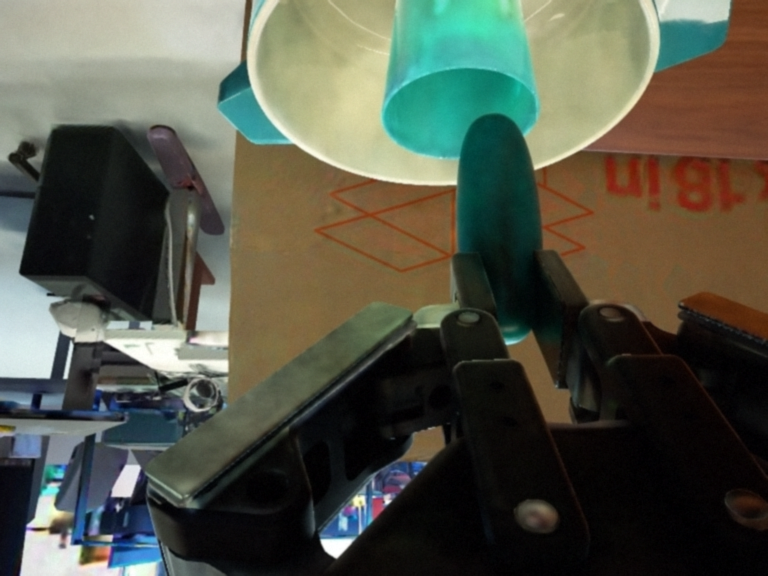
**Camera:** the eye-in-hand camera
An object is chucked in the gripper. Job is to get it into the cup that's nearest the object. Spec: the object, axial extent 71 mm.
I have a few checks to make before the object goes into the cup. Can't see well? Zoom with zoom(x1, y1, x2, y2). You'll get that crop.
zoom(320, 0, 680, 360)
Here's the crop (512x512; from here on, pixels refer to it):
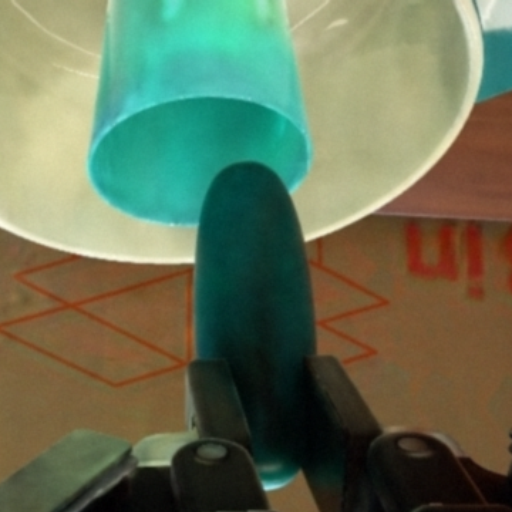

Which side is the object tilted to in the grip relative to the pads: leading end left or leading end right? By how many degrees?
1° right

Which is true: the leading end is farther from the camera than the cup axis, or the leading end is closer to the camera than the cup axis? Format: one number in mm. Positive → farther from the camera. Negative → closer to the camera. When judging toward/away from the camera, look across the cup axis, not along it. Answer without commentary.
0

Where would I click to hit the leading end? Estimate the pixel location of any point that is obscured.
(243, 169)

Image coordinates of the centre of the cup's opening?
(198, 168)

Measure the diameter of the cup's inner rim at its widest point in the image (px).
216

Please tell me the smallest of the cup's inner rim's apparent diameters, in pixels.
125

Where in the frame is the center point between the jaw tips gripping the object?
(259, 402)

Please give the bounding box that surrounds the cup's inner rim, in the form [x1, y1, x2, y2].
[92, 98, 307, 223]

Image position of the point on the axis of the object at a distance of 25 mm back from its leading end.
(249, 273)

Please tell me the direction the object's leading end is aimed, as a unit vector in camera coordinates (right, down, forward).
[0.01, -0.95, 0.32]

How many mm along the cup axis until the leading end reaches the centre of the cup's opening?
1 mm

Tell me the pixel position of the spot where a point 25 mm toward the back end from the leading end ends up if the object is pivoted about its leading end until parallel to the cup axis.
(248, 272)

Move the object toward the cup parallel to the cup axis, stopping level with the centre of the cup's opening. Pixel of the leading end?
(243, 164)
